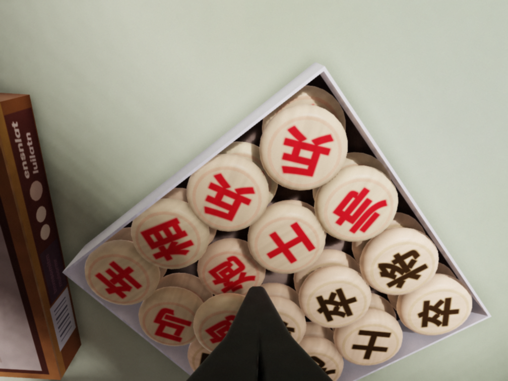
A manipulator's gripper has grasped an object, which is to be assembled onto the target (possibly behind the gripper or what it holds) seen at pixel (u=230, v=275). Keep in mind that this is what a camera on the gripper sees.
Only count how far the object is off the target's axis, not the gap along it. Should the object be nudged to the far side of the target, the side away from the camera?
No

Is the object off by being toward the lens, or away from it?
Away from the lens, 12.0 mm.

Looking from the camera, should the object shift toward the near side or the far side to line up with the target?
Near side

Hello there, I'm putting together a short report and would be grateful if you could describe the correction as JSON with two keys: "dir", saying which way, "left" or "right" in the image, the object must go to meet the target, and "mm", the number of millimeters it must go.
{"dir": "left", "mm": 2.0}

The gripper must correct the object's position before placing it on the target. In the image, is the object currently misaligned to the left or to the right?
To the right

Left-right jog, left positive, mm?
2.0 mm
